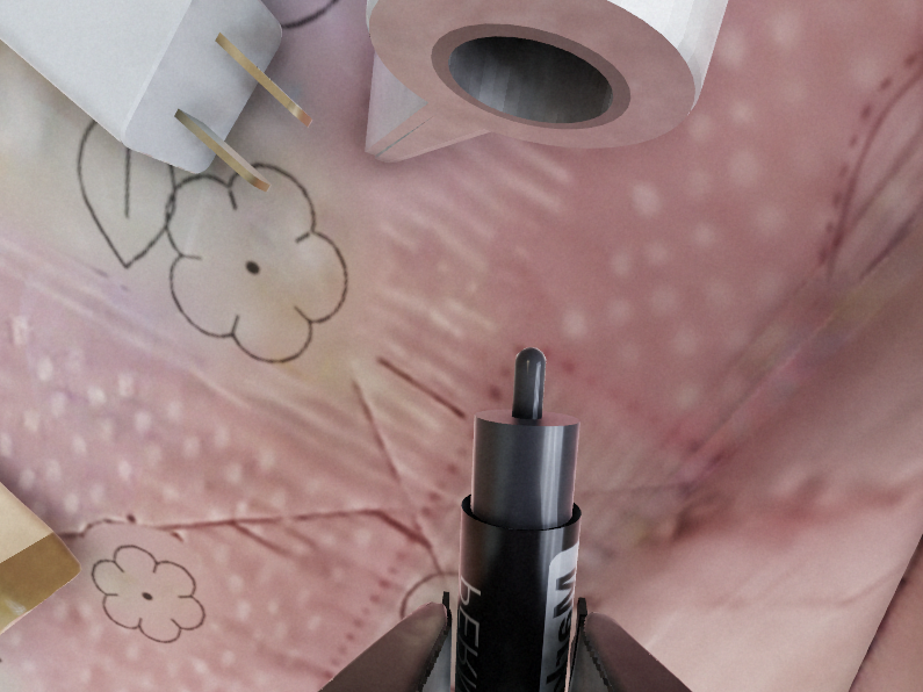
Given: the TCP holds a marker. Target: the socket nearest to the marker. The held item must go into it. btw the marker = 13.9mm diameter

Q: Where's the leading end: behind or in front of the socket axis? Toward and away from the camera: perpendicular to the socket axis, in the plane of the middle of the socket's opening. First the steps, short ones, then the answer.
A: Leading end at [531, 347], socket at [530, 87]
Gap along the axis ≈ 23.8 mm
Pushed straight in, it lands at [592, 87]
Its miss has a component of 12.7 px toward the viewer
Scale that way ≈ 5.02 px/mm
Offset = 12.7 / 5.02 = 2.5 mm
Answer: in front
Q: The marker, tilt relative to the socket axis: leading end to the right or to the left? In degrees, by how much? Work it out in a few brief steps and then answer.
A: Leading end at [531, 347]
30 mm back along its center line: [515, 598]
If it were straight, that would be at [477, 577]
The difference has a component of 38.6 px to the right
At about 7.95 px/mm, that's 38.6 / 7.95 = 4.9 mm
Its rear end leans asin(4.9 / 30) = 9° that way, so its leading end points to the left
Answer: 9° left
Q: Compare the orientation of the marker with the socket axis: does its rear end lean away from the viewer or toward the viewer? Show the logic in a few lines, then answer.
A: Leading end at [531, 347]
30 mm back along its center line: [515, 598]
If it were straight, that would be at [477, 577]
The difference has a component of 16.8 px toward the viewer
At about 5.05 px/mm, that's 16.8 / 5.05 = 3.3 mm
Its rear end leans asin(3.3 / 30) = 6° that way, so its leading end points away from the viewer
Answer: toward
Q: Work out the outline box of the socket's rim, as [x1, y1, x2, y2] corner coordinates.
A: [448, 36, 613, 123]
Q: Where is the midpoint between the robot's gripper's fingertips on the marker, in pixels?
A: [510, 647]
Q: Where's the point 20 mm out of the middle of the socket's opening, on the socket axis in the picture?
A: [488, 299]
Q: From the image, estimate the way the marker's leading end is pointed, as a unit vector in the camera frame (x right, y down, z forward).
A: [0.05, -0.98, -0.20]
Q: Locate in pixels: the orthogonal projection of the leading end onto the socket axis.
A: [481, 334]
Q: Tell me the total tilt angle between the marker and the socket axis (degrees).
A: 11
